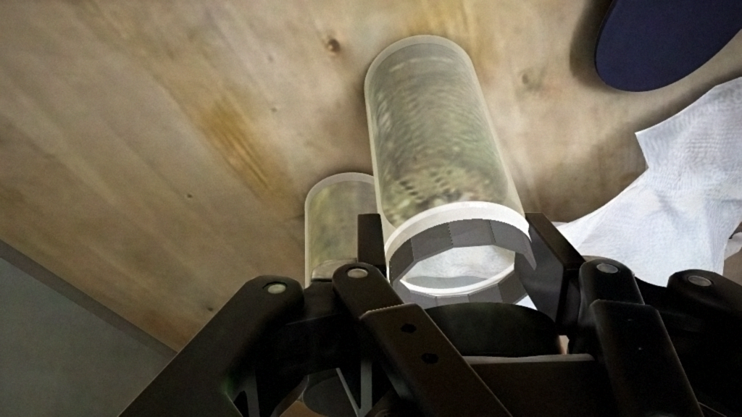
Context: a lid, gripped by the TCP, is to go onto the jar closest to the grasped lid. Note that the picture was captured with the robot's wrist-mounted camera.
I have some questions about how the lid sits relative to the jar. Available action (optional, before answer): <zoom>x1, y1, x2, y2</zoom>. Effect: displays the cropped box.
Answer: <zoom>290, 137, 570, 417</zoom>
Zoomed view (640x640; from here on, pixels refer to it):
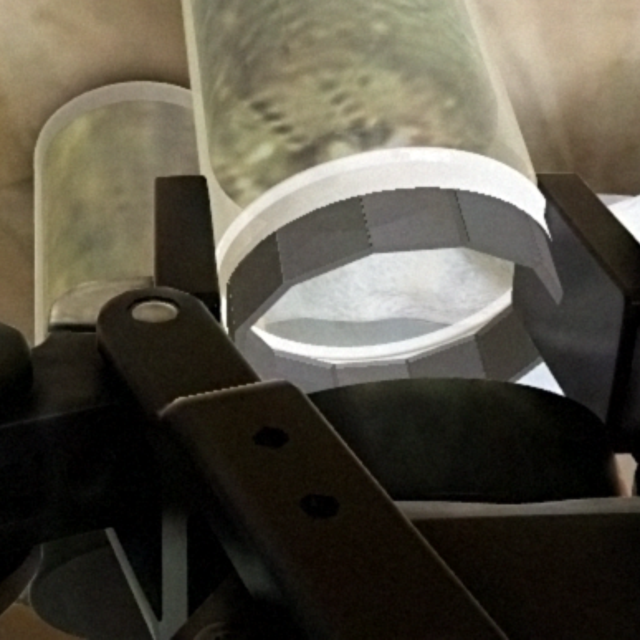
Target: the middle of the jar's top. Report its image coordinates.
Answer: x=398, y=345
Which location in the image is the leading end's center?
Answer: x=395, y=465
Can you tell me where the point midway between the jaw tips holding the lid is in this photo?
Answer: x=357, y=232
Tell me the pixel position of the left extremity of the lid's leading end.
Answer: x=193, y=487
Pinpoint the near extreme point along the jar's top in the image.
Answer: x=377, y=248
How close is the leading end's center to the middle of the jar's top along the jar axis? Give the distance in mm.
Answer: 16.5 mm
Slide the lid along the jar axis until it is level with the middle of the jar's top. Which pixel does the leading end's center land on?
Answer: x=369, y=350
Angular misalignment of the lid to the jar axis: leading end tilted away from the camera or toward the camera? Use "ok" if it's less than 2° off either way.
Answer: Toward
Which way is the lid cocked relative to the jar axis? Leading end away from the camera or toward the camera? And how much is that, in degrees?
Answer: Toward, 5°
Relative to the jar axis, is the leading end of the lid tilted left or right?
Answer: Right
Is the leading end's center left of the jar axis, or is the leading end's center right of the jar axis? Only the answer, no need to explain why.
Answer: Left
